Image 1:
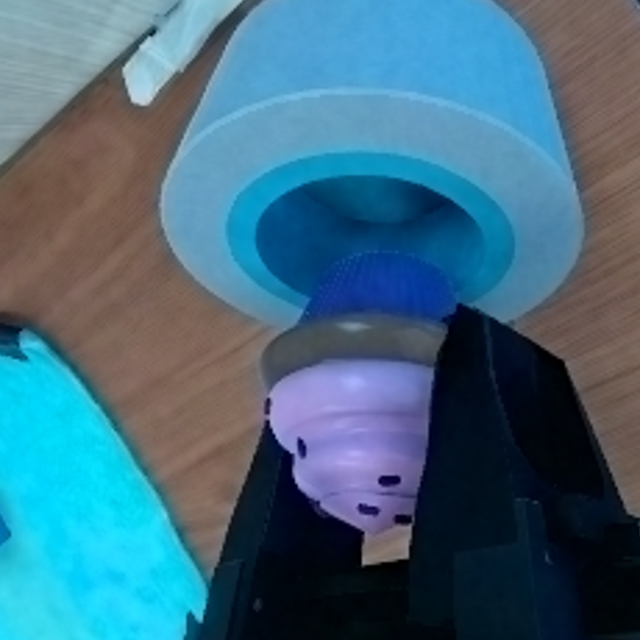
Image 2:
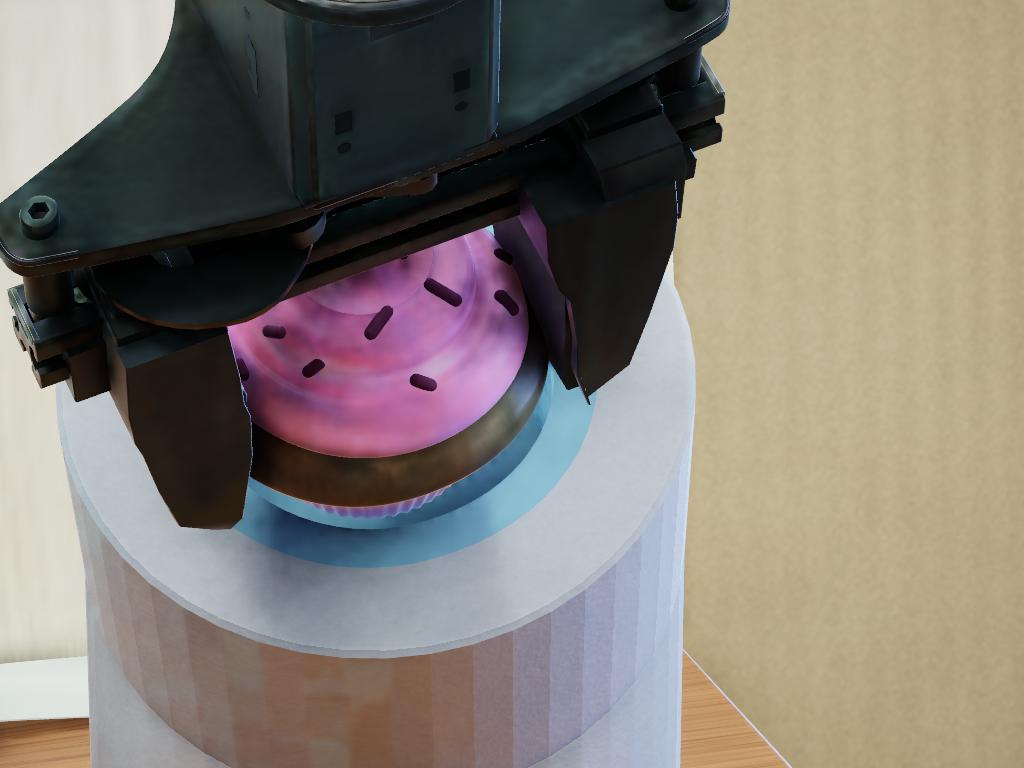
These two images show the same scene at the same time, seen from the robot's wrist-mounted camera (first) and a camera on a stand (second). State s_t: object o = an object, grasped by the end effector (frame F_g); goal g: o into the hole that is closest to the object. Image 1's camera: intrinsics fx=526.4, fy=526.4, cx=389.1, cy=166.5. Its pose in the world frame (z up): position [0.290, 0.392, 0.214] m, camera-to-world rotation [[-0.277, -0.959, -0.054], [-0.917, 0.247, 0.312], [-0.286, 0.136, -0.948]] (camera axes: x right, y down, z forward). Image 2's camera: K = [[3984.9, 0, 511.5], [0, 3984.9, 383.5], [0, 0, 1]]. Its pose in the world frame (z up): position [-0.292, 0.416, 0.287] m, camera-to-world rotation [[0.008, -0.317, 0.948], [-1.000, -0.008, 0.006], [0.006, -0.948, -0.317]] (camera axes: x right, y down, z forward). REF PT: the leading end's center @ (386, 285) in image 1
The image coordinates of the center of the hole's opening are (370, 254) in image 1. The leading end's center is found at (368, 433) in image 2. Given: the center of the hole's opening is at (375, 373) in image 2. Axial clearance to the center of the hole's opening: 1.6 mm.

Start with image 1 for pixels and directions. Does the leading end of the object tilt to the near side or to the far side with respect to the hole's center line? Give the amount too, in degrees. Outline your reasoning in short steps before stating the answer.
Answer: If it were straight, the object would be seen about 58° from end-on
It's seen about 58° from end-on
Its back end leans 58 - 58 = 0°
Final answer: 0°
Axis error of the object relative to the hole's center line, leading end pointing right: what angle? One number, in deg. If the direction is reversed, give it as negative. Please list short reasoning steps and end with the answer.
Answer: Leading end at (386, 285)
50 mm back along its center line: (374, 531)
If it were straight, that would be at (372, 532)
The difference has a component of 1.0 px right
At about 5.68 px/mm, that's 1.0 / 5.68 = 0.2 mm
Its back end leans asin(0.2 / 50) = 0° that way
Final answer: 0
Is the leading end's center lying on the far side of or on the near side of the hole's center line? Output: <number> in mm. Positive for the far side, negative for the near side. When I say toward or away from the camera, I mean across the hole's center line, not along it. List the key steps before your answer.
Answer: Image 1: leading end at (386, 285), hole at (370, 254)
Image 2: leading end at (368, 433), hole at (375, 373)
Let g be the gap along the axis, d the offset away from image 1's camera, and s the offset to the right in image 1
s ≈ 4.3 mm
In image 1 it looks 7.1 mm out along the axis: 0.82 g + 0.57 d - 0.01 s = 7.1
In image 2 it looks -8.6 mm out along the axis: 0.53 g - 0.73 d - 0.43 s = -8.6
Solving: g = 1.5 mm, d = 10.3 mm
Final answer: 10.3
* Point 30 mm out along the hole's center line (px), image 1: (359, 384)
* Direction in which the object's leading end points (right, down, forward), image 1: [0.04, -0.70, 0.71]
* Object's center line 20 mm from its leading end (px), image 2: (365, 358)
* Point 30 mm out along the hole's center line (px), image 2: (369, 260)
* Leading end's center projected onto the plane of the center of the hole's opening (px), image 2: (368, 438)
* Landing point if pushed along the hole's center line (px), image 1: (387, 279)
